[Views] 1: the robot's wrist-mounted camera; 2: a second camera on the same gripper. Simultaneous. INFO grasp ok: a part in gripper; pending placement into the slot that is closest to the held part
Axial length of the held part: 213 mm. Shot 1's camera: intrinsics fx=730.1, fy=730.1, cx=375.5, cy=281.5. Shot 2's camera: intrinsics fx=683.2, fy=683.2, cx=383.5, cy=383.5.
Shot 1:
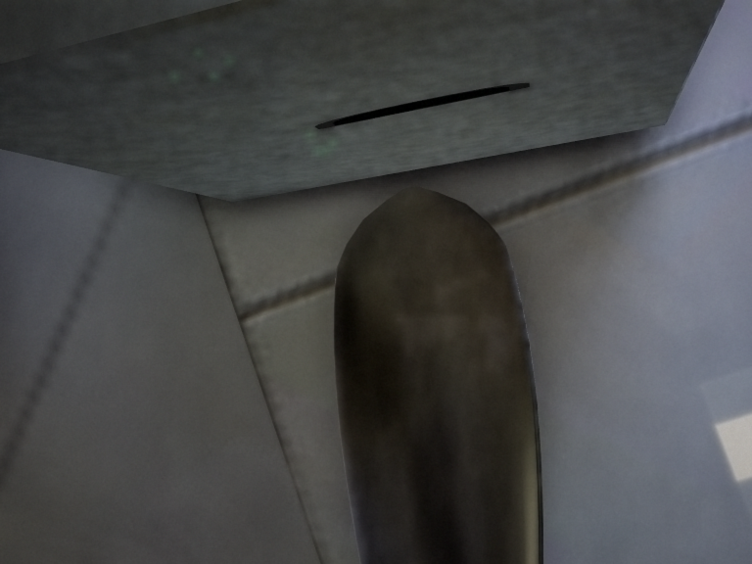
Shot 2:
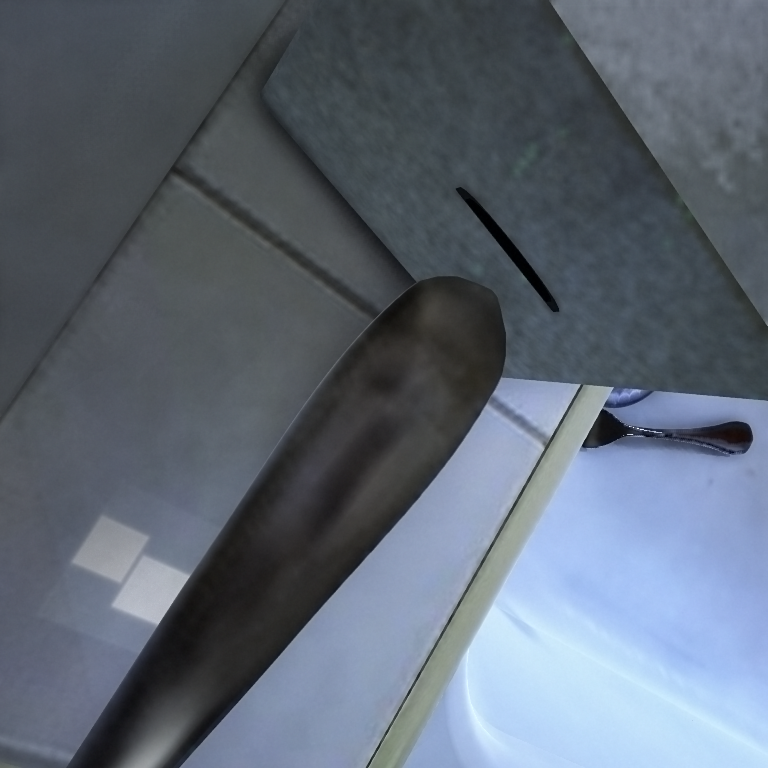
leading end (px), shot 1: [409, 189]
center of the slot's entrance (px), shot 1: [416, 105]
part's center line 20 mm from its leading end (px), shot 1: [430, 372]
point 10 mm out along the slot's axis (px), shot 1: [427, 188]
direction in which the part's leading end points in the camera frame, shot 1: [-0.10, -0.98, 0.17]
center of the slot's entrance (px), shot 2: [512, 251]
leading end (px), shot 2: [490, 293]
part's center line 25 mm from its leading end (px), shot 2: [389, 421]
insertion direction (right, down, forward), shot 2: [0.66, -0.72, 0.22]
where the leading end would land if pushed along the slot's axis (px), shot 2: [536, 242]
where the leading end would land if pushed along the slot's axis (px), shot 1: [397, 90]
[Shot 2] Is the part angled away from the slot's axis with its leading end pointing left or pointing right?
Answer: left
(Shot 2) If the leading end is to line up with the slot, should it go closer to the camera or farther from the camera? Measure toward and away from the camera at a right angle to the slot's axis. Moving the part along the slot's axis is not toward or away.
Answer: farther
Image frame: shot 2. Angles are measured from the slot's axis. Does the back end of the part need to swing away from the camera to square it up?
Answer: Yes
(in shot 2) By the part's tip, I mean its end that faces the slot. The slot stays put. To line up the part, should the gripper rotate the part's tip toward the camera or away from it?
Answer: Rotate the tip 7.2° toward the camera.
